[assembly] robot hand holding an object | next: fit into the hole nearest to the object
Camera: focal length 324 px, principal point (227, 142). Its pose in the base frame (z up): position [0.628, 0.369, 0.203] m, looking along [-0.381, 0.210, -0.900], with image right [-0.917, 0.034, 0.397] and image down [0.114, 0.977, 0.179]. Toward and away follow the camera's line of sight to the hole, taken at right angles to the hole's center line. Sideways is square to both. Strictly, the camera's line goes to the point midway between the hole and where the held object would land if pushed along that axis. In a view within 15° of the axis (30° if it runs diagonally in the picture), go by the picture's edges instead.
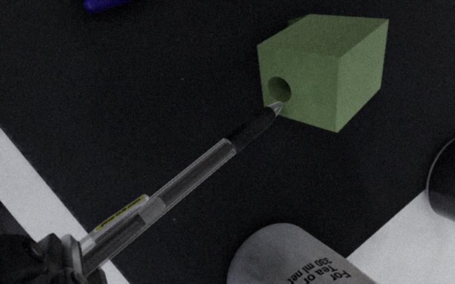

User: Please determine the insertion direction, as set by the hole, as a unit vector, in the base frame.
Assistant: [-0.87, -0.38, -0.30]
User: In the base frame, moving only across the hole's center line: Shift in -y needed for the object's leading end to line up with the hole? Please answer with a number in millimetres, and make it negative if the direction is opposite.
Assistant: 6
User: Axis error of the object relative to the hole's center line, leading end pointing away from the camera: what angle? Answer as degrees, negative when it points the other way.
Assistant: -9
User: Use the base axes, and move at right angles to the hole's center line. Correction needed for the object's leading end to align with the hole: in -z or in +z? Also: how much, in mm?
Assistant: -z, 1 mm
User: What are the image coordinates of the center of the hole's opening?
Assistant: (279, 89)
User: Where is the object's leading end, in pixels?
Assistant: (280, 103)
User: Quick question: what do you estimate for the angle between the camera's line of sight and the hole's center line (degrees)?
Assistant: 45°
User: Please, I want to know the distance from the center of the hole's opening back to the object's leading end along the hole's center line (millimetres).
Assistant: 4 mm
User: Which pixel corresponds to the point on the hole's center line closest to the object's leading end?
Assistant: (275, 92)
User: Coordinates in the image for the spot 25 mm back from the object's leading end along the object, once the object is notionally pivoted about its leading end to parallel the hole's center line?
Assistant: (252, 126)
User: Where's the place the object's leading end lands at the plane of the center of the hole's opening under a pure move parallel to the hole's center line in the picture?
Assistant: (284, 100)
